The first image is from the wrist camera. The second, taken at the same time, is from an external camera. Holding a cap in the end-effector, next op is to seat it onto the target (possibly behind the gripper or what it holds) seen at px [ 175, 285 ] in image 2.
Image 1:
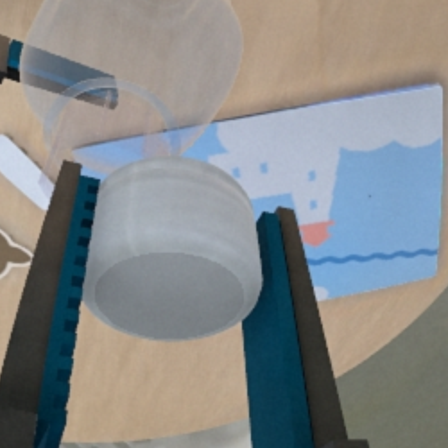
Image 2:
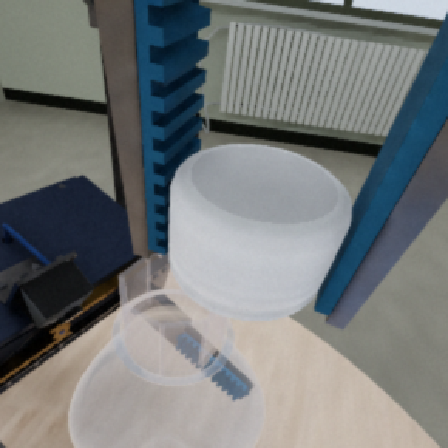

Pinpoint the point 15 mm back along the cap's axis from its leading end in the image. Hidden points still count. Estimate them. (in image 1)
(169, 270)

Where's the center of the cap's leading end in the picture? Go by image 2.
(243, 269)

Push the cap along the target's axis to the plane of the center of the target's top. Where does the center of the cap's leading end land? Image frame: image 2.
(237, 293)

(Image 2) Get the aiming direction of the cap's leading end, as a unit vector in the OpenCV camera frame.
[-0.10, 0.67, 0.74]

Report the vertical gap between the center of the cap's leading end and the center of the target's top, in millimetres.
7.6

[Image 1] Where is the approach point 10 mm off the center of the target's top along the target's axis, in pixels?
(95, 219)

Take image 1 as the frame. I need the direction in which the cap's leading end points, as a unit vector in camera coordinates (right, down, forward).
[-0.04, -0.59, 0.81]

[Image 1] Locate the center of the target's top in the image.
(101, 187)

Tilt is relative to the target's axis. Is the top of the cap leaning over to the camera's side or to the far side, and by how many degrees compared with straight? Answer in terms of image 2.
To the camera's side, 3.4 degrees.

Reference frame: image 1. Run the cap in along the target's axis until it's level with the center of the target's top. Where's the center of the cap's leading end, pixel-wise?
(171, 188)

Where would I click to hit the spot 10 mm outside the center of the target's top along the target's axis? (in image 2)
(176, 251)

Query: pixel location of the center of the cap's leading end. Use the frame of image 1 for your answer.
(170, 212)

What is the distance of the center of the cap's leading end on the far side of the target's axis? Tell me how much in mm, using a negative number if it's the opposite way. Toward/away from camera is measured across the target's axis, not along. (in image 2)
0.0

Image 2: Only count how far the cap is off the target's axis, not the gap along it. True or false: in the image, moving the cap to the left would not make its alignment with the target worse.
True

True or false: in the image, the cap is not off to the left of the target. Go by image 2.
True

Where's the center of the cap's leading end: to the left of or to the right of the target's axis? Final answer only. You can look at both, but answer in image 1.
right
